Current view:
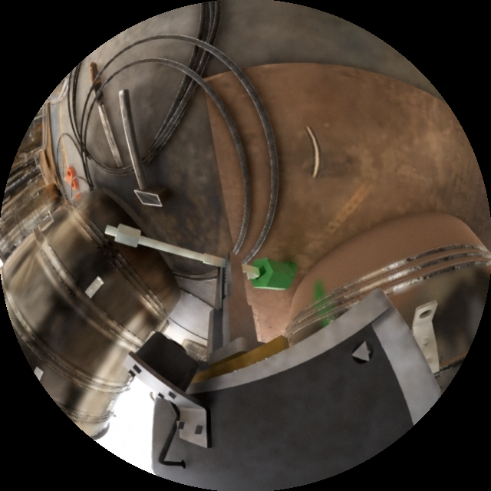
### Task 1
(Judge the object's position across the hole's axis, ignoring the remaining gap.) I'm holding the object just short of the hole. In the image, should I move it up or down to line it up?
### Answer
up
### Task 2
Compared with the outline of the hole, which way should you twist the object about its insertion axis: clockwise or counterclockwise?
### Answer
Twist it counterclockwise.
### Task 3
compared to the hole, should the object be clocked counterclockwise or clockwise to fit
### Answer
counterclockwise
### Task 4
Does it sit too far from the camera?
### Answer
Yes.
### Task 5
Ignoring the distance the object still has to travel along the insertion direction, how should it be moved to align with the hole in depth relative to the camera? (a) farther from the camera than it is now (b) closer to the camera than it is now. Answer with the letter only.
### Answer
b
